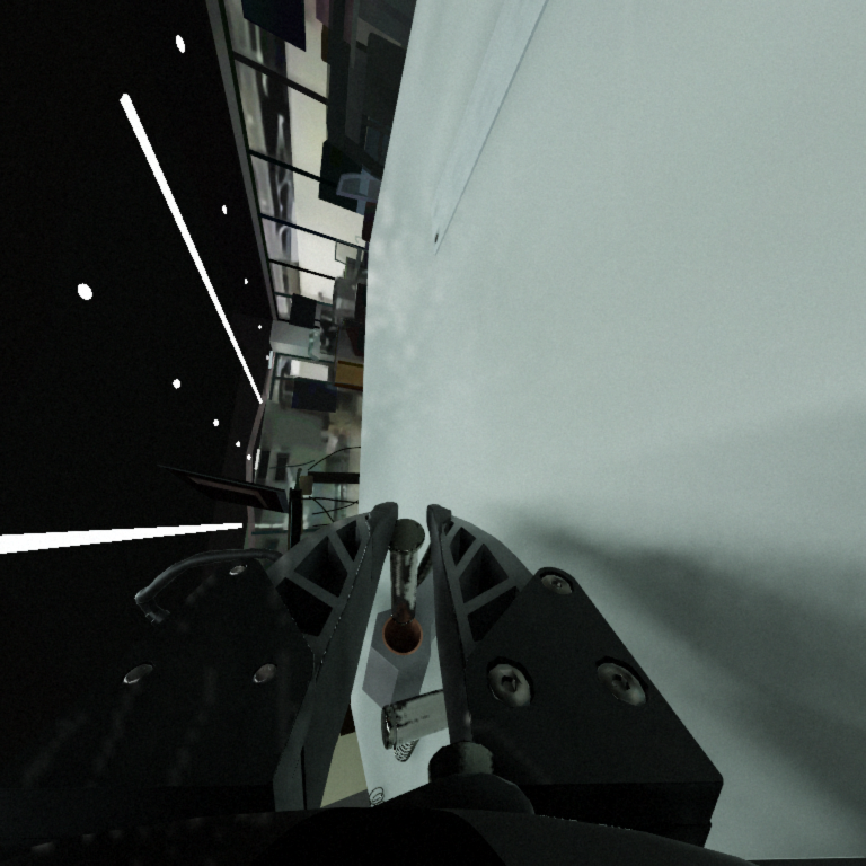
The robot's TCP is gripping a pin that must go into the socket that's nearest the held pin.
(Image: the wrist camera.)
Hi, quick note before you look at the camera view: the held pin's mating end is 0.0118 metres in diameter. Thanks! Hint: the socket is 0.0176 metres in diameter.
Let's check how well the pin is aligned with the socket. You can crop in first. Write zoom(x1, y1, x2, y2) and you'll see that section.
zoom(330, 510, 490, 670)
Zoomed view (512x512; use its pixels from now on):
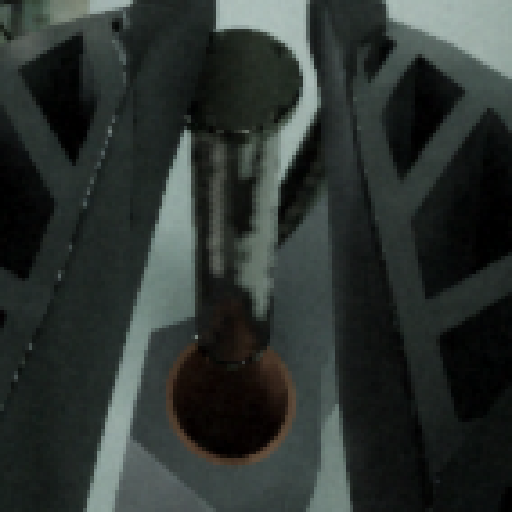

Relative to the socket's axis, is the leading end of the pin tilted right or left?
right

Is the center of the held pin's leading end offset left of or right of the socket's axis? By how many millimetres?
1.8 mm left

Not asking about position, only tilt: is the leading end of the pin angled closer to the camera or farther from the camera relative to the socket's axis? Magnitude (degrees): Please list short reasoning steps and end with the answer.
Leading end at [233, 331]
50 mm back along its center line: [236, 120]
If it were straight, that would be at [295, 69]
The difference has a component of 54.8 px closer to the camera
At about 5.1 px/mm, that's 54.8 / 5.1 = 10.7 mm
Its tail end leans asin(10.7 / 50) = 12° that way, so its leading end points farther from the camera
=> 12° farther

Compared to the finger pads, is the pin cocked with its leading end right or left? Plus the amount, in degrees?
0°

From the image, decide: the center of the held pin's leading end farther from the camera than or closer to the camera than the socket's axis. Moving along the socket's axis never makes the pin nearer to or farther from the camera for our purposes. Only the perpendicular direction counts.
farther

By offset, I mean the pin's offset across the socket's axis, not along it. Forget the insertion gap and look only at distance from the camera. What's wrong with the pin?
Too far from the camera.
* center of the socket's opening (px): [231, 394]
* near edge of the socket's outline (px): [217, 455]
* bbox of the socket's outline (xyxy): [172, 338, 288, 457]
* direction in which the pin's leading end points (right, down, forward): [-0.06, 0.87, 0.49]
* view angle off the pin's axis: 27°
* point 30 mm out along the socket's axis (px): [267, 242]
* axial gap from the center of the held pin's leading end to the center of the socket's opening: 4.0 mm
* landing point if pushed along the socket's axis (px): [229, 350]
